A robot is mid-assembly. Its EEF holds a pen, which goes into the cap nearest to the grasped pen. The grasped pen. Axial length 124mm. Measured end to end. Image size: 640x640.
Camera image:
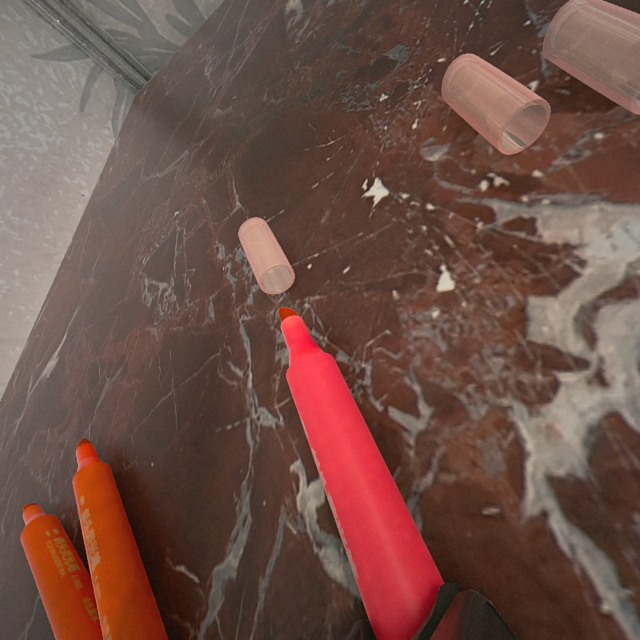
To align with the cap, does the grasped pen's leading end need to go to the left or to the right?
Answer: Right
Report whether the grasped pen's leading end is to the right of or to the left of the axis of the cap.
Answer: Left
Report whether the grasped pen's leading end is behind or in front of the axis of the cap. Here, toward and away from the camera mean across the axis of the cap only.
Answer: In front
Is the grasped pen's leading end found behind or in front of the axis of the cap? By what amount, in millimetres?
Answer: In front, 3 mm
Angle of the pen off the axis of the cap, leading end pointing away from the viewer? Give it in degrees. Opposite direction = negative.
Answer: +2
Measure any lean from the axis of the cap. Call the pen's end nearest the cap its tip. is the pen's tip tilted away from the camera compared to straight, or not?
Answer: yes
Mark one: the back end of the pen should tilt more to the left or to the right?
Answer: right
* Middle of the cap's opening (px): [277, 280]
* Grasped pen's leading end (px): [285, 309]
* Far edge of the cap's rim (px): [281, 289]
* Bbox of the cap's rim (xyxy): [262, 267, 291, 291]
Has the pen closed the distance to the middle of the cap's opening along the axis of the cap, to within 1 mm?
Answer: No
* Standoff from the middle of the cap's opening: 19 mm
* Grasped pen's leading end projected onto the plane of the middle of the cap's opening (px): [270, 276]
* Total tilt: 3°
